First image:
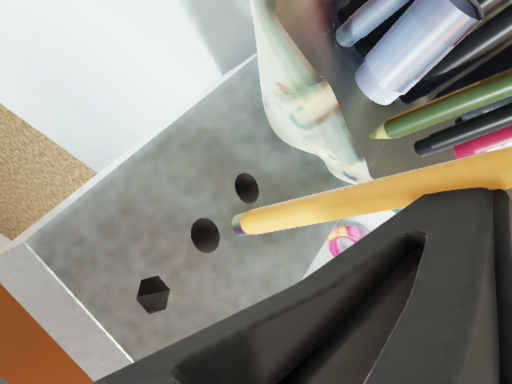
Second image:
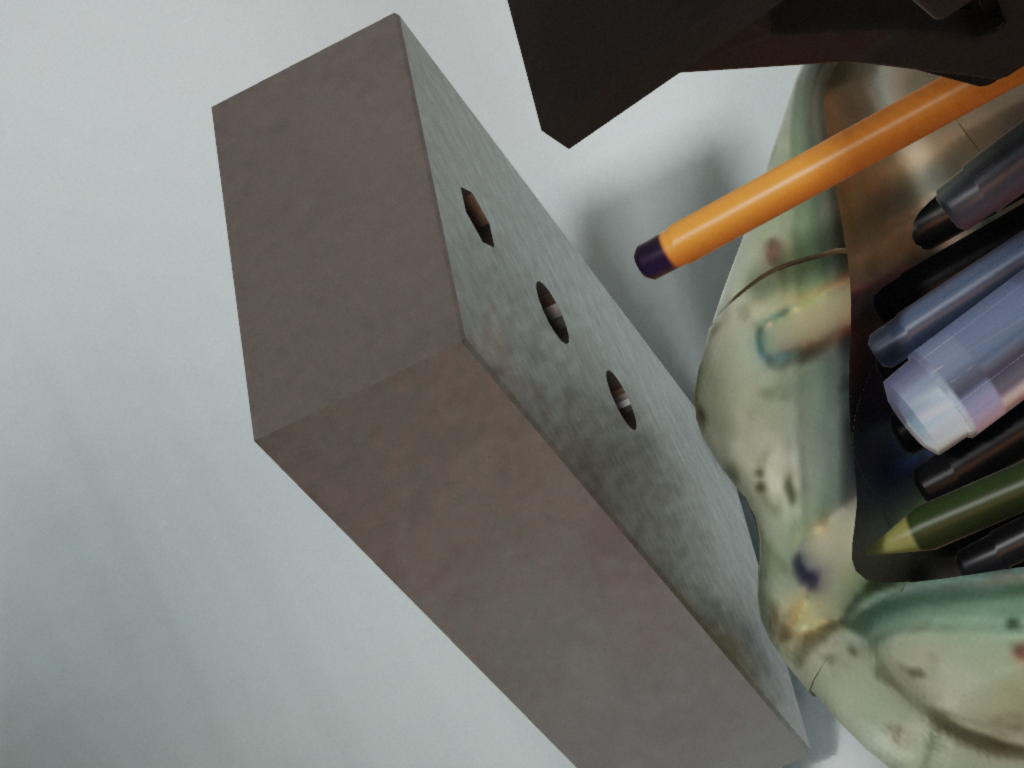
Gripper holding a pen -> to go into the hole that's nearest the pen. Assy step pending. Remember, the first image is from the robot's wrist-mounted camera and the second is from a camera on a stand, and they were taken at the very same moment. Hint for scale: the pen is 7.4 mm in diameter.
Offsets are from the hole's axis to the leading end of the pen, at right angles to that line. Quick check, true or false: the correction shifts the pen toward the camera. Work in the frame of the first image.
False
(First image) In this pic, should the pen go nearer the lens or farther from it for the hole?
Farther
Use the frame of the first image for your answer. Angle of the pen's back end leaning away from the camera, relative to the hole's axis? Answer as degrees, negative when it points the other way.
-5
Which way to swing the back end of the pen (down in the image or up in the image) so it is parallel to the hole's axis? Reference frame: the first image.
up
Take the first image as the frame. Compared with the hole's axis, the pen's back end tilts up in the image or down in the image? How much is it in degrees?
down, 4 degrees
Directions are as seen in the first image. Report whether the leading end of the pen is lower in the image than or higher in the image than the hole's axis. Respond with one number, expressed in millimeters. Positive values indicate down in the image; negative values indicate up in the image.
0.1
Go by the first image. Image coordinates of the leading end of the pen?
(237, 225)
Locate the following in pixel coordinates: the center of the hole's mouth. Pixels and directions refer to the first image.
(205, 235)
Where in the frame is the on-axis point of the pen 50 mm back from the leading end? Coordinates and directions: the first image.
(366, 197)
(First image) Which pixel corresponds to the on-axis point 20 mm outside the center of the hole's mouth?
(244, 222)
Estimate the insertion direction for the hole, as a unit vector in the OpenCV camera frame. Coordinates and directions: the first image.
[-0.67, 0.25, 0.70]
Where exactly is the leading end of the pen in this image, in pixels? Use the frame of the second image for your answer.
(640, 265)
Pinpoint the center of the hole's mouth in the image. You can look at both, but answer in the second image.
(552, 312)
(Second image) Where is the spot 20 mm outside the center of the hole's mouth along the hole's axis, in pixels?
(655, 263)
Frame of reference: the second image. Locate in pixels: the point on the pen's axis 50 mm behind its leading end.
(896, 126)
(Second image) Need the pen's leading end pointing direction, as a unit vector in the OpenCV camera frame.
[-0.83, 0.45, 0.33]
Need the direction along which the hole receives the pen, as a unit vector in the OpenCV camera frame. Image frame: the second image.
[-0.88, 0.41, 0.24]
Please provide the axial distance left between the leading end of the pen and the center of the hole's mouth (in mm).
17.6 mm
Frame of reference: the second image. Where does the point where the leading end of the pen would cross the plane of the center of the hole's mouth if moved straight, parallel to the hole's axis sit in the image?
(550, 309)
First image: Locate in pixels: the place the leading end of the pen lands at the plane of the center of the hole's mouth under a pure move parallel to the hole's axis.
(203, 236)
